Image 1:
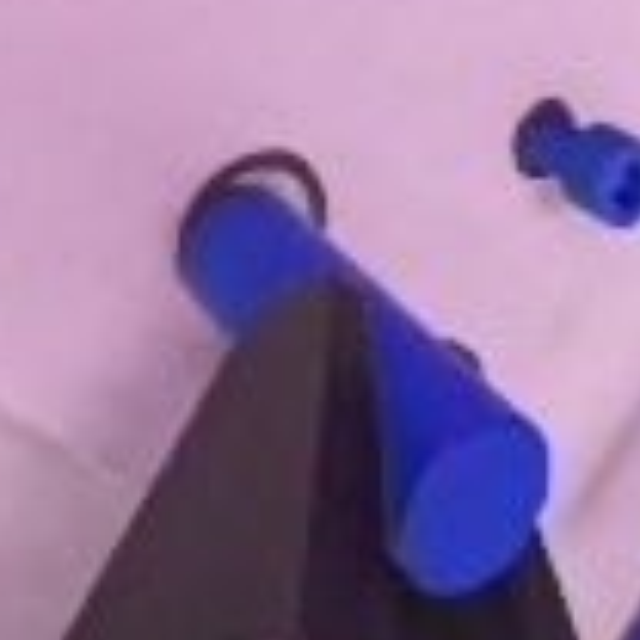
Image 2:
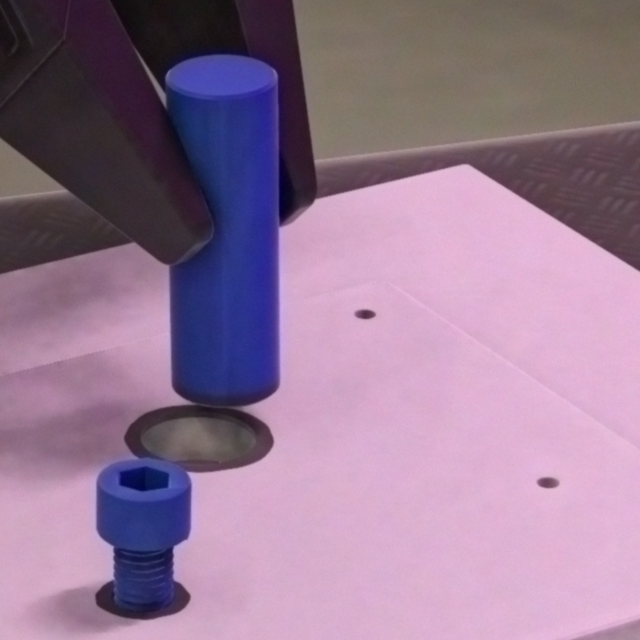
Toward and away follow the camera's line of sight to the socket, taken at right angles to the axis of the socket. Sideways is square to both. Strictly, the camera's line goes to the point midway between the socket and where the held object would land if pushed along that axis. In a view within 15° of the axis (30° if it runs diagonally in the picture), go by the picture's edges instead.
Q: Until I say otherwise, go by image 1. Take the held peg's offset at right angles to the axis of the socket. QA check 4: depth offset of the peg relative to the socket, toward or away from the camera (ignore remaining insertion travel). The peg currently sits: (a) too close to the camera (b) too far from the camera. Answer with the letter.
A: a
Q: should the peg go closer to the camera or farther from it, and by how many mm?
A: farther from the camera, 6 mm
